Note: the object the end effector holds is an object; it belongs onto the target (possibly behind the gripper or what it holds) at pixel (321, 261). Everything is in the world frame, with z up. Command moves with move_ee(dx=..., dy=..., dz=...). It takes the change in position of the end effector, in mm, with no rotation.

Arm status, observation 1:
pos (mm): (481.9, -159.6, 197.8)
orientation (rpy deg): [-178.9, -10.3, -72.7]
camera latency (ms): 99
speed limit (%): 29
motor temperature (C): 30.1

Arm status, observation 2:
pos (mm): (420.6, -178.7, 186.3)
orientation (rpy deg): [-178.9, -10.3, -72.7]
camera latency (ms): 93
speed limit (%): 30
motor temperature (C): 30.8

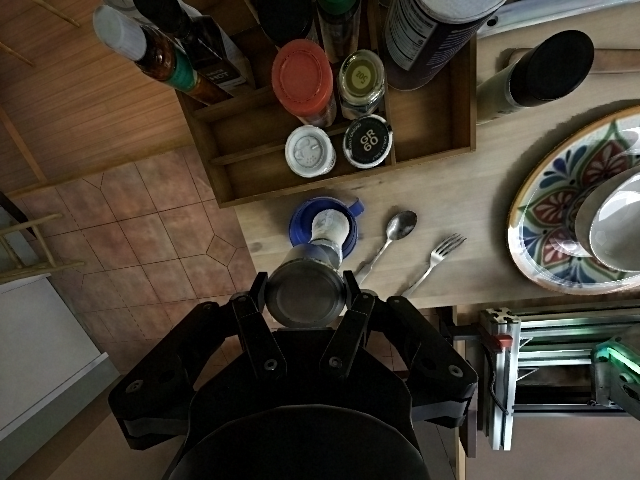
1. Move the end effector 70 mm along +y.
move_ee(dx=0.0, dy=70.0, dz=0.0)
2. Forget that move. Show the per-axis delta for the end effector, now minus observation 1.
(-61.3, -19.1, -11.5)
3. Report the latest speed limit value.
30%
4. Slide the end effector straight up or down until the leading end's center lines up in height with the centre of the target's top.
move_ee(dx=0.0, dy=0.0, dz=-10.6)
